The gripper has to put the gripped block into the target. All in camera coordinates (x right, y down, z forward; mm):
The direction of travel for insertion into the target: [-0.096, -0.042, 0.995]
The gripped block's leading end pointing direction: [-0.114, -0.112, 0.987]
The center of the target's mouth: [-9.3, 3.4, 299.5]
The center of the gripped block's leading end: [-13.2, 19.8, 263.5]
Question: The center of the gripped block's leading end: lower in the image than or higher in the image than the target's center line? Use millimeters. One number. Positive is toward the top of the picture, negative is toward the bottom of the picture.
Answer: -15
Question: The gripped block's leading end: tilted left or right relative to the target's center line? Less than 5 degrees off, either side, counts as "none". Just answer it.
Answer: none
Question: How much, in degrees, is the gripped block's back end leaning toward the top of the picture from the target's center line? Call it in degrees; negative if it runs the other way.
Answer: -4
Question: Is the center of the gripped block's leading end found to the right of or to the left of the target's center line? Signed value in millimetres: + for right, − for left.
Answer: -7
